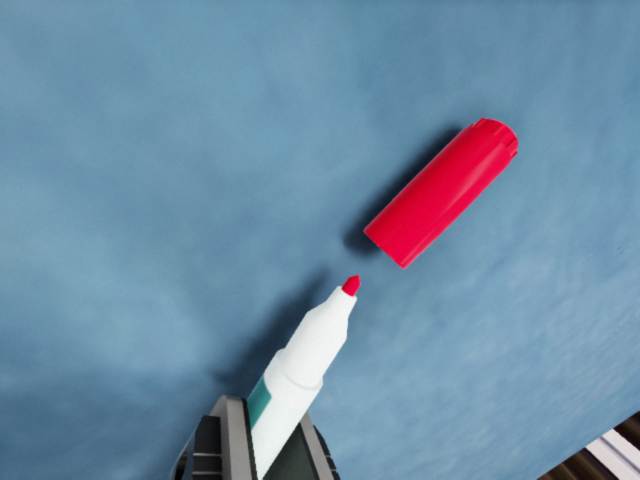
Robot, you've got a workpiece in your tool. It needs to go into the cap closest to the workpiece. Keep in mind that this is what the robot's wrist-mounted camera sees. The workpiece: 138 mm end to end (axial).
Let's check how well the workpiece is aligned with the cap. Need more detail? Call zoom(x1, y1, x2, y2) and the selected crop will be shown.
zoom(270, 210, 460, 400)
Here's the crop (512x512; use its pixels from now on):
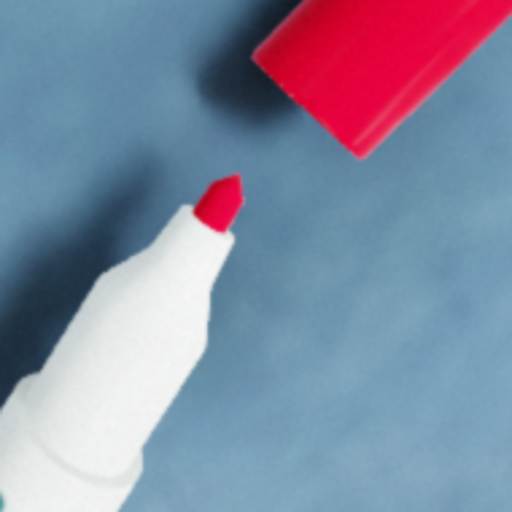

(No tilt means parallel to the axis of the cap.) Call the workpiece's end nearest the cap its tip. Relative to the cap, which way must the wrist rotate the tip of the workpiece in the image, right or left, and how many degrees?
Right, 12 degrees

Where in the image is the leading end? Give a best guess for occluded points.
(239, 173)

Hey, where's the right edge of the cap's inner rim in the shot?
(352, 153)

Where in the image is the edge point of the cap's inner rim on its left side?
(258, 64)

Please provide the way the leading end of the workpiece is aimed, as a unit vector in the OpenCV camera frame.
[0.52, -0.85, -0.09]

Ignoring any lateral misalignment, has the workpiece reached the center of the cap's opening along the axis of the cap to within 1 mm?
no

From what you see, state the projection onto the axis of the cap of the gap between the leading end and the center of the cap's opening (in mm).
10 mm

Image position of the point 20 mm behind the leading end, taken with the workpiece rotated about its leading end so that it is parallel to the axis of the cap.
(116, 297)

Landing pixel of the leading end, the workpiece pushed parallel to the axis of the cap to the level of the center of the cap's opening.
(304, 107)

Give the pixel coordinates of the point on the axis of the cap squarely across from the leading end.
(242, 170)
